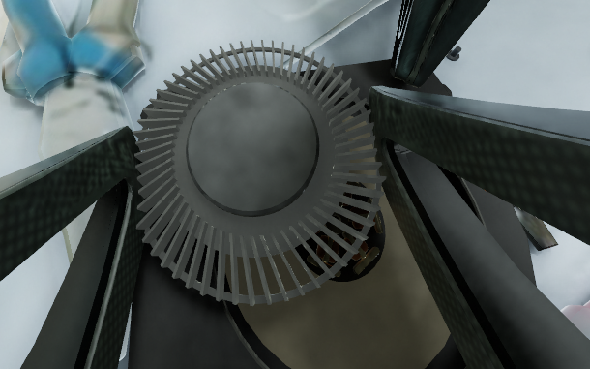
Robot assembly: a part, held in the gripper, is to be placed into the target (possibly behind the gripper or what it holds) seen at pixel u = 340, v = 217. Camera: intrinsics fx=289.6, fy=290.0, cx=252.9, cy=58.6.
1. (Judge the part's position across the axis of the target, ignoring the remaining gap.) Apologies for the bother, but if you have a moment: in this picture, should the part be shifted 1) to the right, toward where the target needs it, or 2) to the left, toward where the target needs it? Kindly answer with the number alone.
1
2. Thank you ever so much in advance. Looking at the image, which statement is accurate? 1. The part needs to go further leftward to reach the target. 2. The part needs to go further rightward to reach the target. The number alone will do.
2
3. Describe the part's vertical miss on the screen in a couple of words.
Too far up
